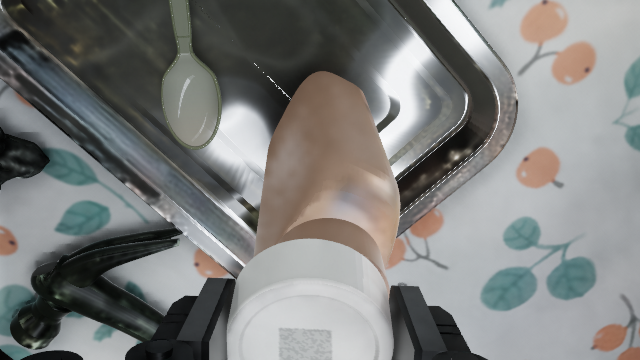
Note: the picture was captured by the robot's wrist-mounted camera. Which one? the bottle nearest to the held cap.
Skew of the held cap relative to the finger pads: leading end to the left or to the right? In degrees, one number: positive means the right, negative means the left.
0
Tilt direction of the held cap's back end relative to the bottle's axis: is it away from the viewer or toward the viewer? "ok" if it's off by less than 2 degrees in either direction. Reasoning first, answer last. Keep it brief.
If it were straight, the held cap would be seen about 35° from end-on
It's seen about 39° from end-on
Its back end leans 39 - 35 = 4° away from the viewer, so its leading end points toward the viewer
Answer: away
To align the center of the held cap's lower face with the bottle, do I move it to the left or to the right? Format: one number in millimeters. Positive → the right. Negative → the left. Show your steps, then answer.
Leading end at [310, 303], bottle at [329, 300]
Gap along the axis ≈ 16.3 mm
Pushed straight on, it lands at [309, 270]
Its miss has a component of 18.2 px to the left
Scale that way ≈ 3.41 px/mm
Offset = 18.2 / 3.41 = 5.3 mm
Answer: +5.3
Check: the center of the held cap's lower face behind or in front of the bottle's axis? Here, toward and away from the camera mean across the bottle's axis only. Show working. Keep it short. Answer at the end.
Leading end at [310, 303], bottle at [329, 300]
Gap along the axis ≈ 16.3 mm
Pushed straight on, it lands at [309, 270]
Its miss has a component of 31.3 px toward the viewer
Scale that way ≈ 2.89 px/mm
Offset = 31.3 / 2.89 = 10.8 mm
Answer: in front
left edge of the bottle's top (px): [266, 304]
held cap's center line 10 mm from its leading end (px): [309, 329]
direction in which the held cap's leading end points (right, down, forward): [0.00, -0.45, 0.89]
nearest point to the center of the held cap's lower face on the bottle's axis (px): [332, 335]
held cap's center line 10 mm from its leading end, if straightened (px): [311, 327]
